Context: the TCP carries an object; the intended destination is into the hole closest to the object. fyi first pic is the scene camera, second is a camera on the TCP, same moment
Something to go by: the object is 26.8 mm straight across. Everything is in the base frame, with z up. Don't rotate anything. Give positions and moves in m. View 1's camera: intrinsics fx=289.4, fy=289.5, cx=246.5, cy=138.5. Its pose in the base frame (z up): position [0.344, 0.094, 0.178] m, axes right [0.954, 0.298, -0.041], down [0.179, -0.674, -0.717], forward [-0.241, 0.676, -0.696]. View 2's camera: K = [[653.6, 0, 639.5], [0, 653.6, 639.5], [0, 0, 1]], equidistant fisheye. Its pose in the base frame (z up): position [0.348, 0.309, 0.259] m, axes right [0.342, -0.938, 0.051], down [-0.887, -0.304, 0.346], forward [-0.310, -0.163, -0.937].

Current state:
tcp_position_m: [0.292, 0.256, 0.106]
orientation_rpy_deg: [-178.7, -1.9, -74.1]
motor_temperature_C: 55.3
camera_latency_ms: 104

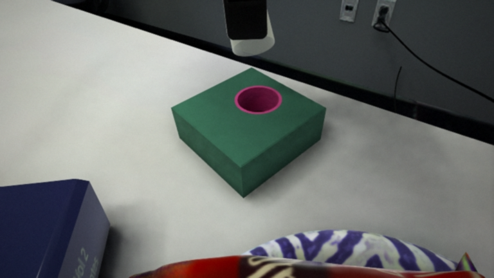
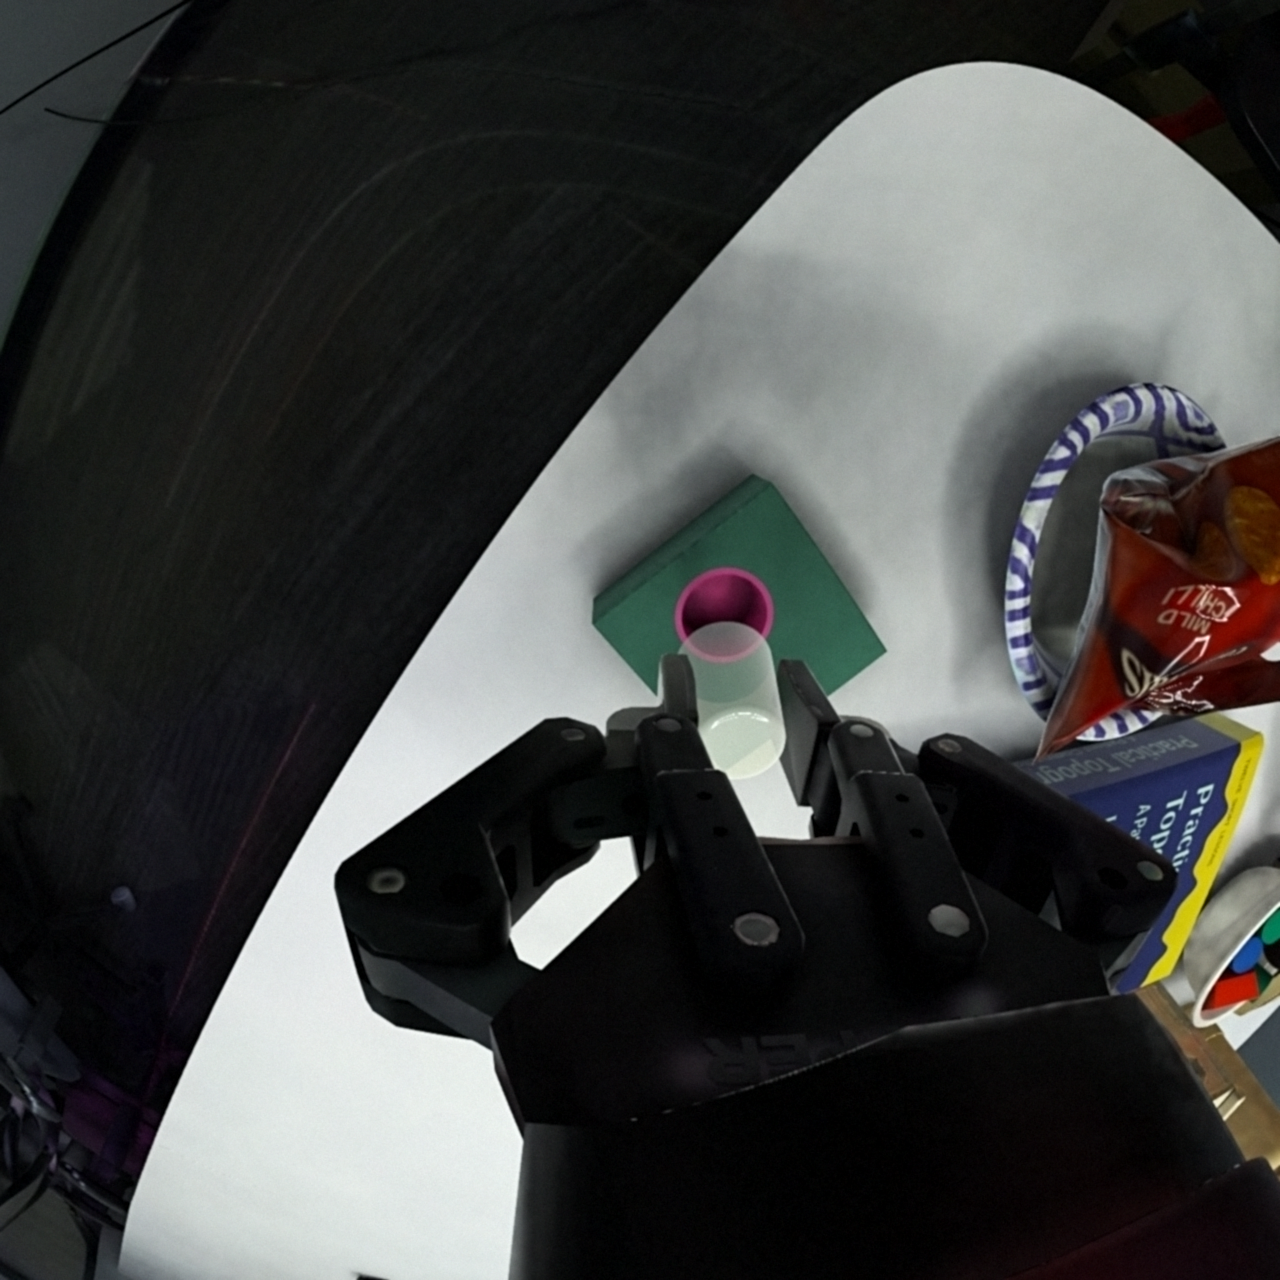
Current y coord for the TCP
0.256 m
